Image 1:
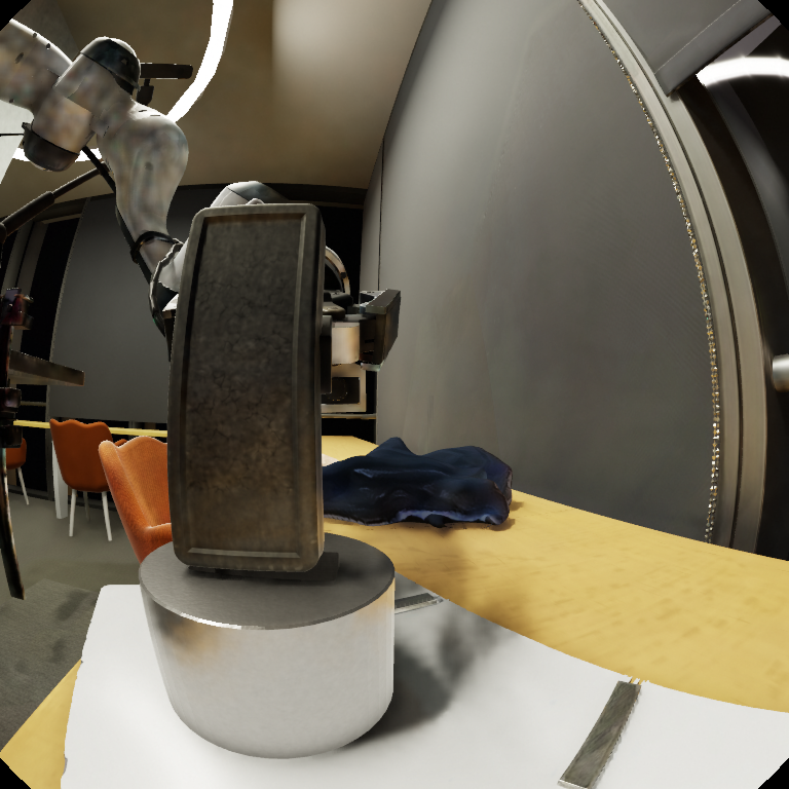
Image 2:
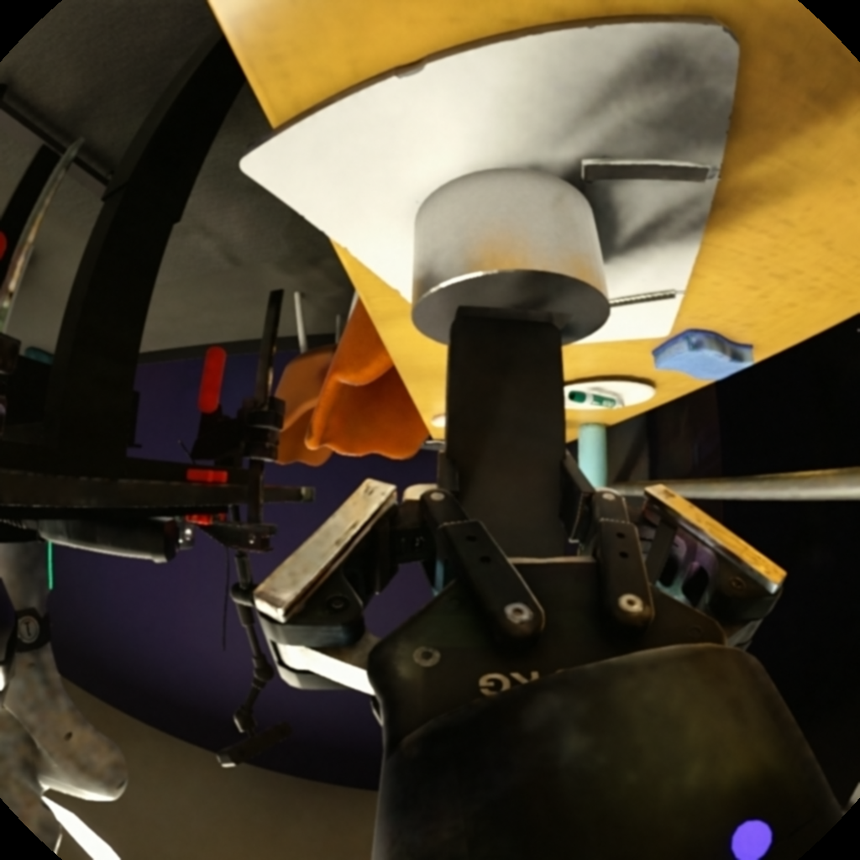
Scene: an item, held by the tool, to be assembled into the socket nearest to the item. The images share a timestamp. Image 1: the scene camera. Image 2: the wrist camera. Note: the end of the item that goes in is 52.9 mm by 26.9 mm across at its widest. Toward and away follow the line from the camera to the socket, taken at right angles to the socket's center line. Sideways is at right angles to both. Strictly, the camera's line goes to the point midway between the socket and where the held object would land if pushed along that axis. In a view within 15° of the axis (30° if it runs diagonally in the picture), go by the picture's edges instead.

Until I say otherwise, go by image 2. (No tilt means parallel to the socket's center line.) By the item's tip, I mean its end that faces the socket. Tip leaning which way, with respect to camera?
Away from the camera.

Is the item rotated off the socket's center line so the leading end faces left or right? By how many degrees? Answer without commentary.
1° right

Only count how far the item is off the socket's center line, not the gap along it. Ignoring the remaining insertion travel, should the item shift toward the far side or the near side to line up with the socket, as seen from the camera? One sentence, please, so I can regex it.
It should shift toward the near side.

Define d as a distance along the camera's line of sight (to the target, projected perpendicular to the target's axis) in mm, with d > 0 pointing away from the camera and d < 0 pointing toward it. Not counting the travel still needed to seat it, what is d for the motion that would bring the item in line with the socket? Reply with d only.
-4

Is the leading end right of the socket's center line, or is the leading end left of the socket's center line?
left

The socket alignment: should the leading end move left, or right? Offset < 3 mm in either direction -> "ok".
right

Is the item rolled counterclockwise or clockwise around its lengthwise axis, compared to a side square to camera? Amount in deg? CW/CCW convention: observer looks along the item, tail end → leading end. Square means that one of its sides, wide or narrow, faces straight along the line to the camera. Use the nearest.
11° clockwise
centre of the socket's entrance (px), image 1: (265, 562)
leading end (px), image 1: (252, 561)
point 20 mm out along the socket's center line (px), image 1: (263, 511)
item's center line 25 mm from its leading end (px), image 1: (247, 493)
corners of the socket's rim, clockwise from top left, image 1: (183, 568), (210, 544), (339, 552), (338, 580)
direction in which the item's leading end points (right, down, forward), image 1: [0.02, 0.99, -0.11]
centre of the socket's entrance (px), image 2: (511, 321)
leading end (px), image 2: (502, 329)
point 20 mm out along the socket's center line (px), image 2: (513, 361)
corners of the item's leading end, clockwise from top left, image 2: (456, 314), (555, 321), (540, 342), (452, 336)
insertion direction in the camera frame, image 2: [0.01, -0.99, 0.14]
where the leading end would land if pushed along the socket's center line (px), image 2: (501, 325)
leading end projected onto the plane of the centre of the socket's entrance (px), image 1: (253, 566)

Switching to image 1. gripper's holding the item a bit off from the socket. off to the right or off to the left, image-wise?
to the left

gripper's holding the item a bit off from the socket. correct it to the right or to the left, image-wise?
to the right

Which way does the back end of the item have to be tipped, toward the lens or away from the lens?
Toward the lens

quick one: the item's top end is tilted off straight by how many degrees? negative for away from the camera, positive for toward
-2°
